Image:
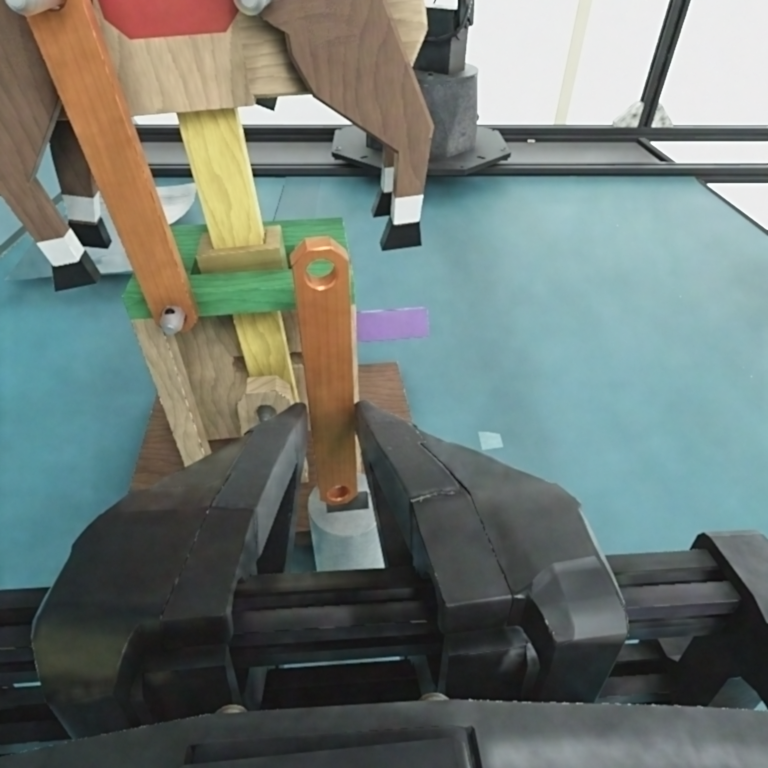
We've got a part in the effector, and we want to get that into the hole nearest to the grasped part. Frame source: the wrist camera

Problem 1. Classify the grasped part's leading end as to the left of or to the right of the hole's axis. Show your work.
Lower end at [338, 497], hole at [346, 501]
Gap along the axis ≈ 3.2 mm
Pushed straight in, it lands at [338, 503]
Its miss has a component of 8.1 px to the left
Scale that way ≈ 2.64 px/mm
Offset = 8.1 / 2.64 = 3.1 mm
Answer: left
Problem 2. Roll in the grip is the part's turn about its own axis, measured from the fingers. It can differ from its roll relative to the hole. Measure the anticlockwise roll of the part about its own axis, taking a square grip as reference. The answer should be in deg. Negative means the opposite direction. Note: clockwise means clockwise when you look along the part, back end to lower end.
7
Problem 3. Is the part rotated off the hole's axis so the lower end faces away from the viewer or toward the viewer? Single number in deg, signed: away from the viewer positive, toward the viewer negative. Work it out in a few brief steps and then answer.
If it were straight, the part would be seen about 37° from end-on
It's seen about 36° from end-on
Its back end leans 37 - 36 = 1° toward the viewer, so its lower end points away from the viewer
Answer: 1
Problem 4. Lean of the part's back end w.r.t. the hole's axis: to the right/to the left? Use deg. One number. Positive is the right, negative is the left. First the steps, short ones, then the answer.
Lower end at [338, 497]
50 mm back along its center line: [330, 402]
If it were straight, that would be at [330, 400]
The difference has a component of 0.3 px to the right
At about 3.22 px/mm, that's 0.3 / 3.22 = 0.1 mm
Its back end leans asin(0.1 / 50) = 0° that way
Answer: 0
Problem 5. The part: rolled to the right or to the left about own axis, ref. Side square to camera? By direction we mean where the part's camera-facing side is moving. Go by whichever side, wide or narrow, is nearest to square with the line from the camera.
right
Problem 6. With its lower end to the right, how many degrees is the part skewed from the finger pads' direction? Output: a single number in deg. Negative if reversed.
1
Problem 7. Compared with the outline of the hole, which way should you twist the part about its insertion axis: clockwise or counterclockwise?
Twist it clockwise.
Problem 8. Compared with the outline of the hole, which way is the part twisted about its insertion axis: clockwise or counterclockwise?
It's twisted counterclockwise.
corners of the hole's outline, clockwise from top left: [324, 494], [367, 490], [369, 508], [325, 513]
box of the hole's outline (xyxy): [324, 490, 369, 513]
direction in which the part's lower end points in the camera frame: [-0.01, 0.74, 0.67]
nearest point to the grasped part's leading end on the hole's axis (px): [346, 496]
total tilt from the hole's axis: 1°
